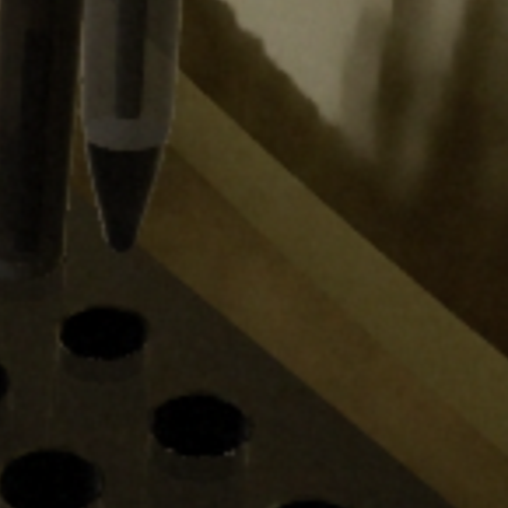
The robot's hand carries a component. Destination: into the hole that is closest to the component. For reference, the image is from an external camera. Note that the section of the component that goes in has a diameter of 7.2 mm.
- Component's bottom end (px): (120, 247)
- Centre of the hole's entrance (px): (103, 332)
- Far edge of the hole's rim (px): (104, 306)
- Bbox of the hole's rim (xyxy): [58, 307, 148, 358]
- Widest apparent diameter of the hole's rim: 90 px
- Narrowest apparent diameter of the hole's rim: 51 px
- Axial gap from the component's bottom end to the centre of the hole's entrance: 8.3 mm
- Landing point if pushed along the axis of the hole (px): (117, 305)
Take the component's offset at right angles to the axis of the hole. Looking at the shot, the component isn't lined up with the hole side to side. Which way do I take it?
Left
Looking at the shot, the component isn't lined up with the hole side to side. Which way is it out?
Right
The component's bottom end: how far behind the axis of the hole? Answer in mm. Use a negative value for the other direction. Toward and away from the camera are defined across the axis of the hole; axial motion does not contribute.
6.0
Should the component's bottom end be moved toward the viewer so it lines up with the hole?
Yes
